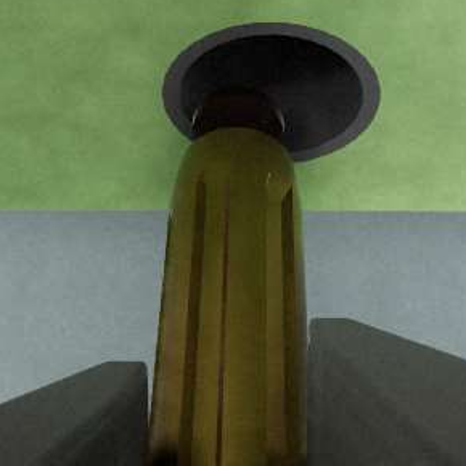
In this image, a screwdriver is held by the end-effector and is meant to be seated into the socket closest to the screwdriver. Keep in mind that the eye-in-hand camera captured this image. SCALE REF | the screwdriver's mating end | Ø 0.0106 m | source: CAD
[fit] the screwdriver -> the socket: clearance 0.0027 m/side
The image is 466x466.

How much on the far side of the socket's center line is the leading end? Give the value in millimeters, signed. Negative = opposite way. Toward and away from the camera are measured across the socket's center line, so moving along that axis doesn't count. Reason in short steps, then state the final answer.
Leading end at (238, 122), socket at (271, 97)
Gap along the axis ≈ 1.4 mm
Pushed straight in, it lands at (238, 109)
Its miss has a component of 13.4 px to the far side
Scale that way ≈ 7.37 px/mm
Offset = 13.4 / 7.37 = 1.8 mm
=> 1.8

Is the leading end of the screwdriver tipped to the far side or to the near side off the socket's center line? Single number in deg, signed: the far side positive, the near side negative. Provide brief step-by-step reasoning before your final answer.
If it were straight, the screwdriver would be seen about 51° from end-on
It's seen about 37° from end-on
Its tail end leans 51 - 37 = 14° to the near side, so its leading end points to the far side
=> 14

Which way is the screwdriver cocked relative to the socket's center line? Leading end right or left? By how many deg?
0°
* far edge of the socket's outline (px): (269, 154)
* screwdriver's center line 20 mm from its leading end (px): (233, 289)
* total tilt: 14°
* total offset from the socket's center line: 3.4 mm
